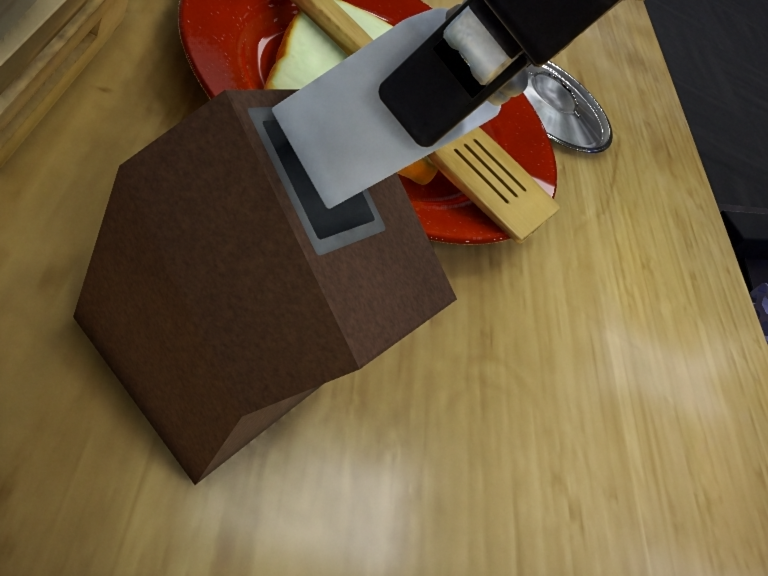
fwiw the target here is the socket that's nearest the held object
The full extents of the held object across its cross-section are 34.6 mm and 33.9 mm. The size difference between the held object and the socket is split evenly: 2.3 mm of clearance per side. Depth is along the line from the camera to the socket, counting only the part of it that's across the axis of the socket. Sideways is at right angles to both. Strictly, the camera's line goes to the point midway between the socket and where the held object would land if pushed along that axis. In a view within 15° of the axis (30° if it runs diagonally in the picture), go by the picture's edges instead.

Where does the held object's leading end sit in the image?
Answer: (322, 149)

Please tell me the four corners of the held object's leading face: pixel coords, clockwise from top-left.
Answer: (269, 109), (319, 95), (369, 185), (326, 210)

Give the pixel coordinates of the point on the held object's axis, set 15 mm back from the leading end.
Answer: (359, 127)

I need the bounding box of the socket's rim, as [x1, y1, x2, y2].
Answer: [261, 116, 375, 240]

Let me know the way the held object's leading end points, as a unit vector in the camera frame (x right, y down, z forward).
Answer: [-0.79, 0.37, 0.48]

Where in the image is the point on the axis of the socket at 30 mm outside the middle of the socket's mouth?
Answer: (397, 130)

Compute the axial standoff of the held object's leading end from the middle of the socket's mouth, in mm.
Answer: 2

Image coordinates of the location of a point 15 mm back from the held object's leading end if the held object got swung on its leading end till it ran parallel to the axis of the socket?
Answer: (358, 128)

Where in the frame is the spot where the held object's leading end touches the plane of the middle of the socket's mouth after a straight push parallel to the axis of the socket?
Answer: (318, 152)

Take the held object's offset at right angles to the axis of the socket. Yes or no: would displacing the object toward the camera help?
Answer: Yes

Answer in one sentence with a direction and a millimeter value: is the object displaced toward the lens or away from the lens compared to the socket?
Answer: It is displaced 5 mm away from the lens.

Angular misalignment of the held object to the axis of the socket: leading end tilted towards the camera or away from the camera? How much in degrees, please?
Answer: 1 degree towards

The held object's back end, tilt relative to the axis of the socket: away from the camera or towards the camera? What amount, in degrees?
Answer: 1 degree away

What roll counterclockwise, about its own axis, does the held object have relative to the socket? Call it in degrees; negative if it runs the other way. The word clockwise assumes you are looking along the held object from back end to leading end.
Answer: 7

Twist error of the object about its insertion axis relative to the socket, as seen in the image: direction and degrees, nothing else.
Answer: counterclockwise 7°

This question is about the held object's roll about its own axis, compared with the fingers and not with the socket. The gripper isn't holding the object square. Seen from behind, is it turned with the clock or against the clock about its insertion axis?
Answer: It's turned with the clock.

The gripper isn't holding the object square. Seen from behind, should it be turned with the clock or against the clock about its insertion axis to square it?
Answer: It should be turned against the clock.

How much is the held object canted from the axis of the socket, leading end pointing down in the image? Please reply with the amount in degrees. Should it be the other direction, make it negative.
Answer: 0

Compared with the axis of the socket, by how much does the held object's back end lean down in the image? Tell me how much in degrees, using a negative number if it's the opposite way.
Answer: 0

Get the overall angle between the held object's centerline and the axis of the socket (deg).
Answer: 1
